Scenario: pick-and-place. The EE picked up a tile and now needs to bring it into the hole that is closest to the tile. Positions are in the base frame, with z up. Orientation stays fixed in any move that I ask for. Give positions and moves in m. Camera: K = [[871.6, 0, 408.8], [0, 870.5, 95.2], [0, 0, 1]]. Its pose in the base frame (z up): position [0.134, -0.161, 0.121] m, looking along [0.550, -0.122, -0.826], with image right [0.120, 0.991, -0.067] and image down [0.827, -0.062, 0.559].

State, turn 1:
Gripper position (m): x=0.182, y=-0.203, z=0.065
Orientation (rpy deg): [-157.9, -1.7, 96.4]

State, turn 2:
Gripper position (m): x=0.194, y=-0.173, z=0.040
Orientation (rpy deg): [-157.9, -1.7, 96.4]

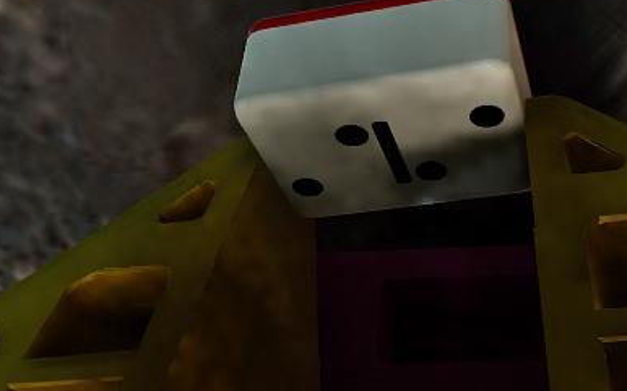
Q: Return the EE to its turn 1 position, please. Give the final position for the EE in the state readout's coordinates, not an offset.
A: x=0.182, y=-0.203, z=0.065
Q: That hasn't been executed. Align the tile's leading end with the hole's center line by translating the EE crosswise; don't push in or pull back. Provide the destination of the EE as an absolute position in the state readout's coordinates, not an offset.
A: x=0.194, y=-0.169, z=0.040
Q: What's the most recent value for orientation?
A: [-157.9, -1.7, 96.4]
